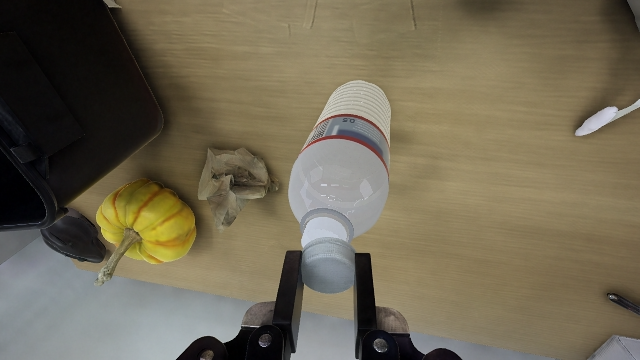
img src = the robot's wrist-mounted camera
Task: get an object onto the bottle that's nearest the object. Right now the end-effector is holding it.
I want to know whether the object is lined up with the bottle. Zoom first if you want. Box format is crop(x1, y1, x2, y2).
crop(280, 190, 400, 310)
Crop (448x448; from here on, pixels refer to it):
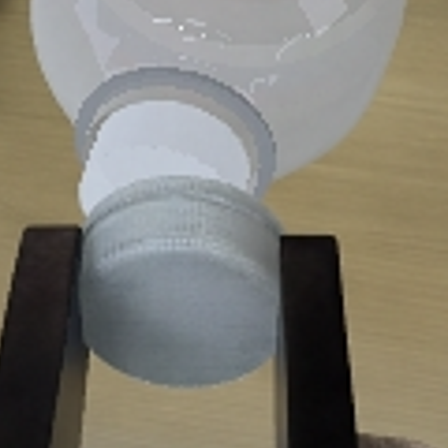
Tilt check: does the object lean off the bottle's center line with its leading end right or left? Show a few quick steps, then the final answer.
Leading end at (183, 252)
10 mm back along its center line: (180, 313)
If it were straight, that would be at (169, 313)
The difference has a component of 10.2 px right
At about 8.07 px/mm, that's 10.2 / 8.07 = 1.3 mm
Its back end leans asin(1.3 / 10) = 7° that way, so its leading end points left
Answer: Left
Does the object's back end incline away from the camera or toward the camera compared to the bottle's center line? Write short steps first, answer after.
Leading end at (183, 252)
10 mm back along its center line: (180, 313)
If it were straight, that would be at (169, 313)
The difference has a component of 2.2 px toward the camera
At about 5.14 px/mm, that's 2.2 / 5.14 = 0.4 mm
Its back end leans asin(0.4 / 10) = 2° that way, so its leading end points away from the camera
Answer: Toward
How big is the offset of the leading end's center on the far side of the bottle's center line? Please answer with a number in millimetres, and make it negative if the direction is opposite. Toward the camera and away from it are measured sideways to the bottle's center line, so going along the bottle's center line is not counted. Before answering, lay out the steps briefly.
Leading end at (183, 252), bottle at (158, 207)
Gap along the axis ≈ 4.8 mm
Pushed straight on, it lands at (190, 225)
Its miss has a component of 9.5 px away from the camera
Scale that way ≈ 5.1 px/mm
Offset = 9.5 / 5.1 = 1.9 mm
Answer: 1.9
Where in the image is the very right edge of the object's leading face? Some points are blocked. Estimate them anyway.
(288, 270)
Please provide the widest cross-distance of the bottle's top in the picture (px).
164 px
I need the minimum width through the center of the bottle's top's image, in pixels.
113 px
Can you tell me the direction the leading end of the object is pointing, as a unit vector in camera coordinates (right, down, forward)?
[0.07, -0.54, 0.84]
